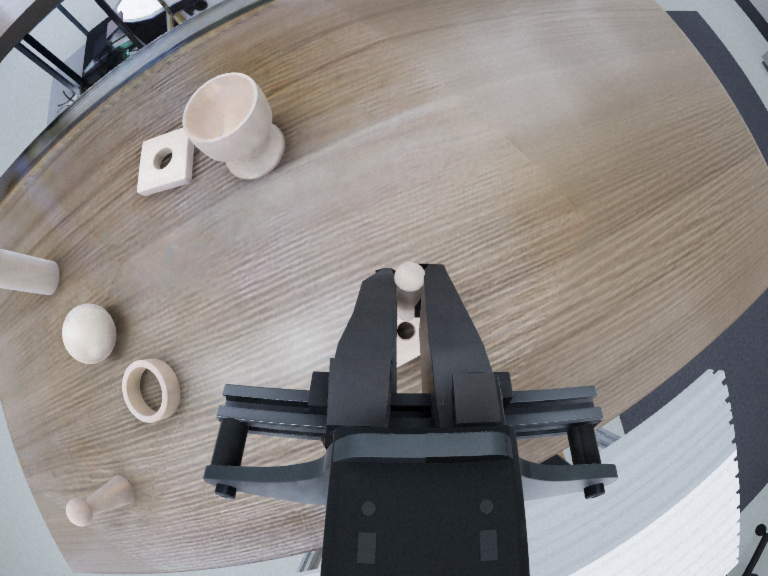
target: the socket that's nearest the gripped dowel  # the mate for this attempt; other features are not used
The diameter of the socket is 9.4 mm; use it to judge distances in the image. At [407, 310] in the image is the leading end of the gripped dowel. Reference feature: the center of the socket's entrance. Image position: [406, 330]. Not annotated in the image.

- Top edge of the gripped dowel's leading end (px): [406, 300]
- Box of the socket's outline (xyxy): [396, 321, 415, 340]
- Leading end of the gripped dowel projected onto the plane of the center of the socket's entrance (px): [406, 313]
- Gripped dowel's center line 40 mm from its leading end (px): [408, 283]
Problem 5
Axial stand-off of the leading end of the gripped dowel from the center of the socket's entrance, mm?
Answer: Hard to tell from nearly end-on: roughly 25 to 45 mm. A side view would settle it.
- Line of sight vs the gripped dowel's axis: 12°
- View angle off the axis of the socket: 1°
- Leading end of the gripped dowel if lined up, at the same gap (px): [406, 331]
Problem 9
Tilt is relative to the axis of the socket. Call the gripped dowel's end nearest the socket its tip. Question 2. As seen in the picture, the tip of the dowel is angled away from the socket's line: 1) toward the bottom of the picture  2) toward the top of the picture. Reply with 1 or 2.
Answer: 1
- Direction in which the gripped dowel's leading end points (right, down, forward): [0.05, 0.27, 0.96]
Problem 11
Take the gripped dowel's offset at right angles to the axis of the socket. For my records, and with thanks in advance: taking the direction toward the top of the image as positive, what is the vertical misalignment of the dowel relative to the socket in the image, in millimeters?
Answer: +8.6 mm
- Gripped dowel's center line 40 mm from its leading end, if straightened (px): [408, 304]
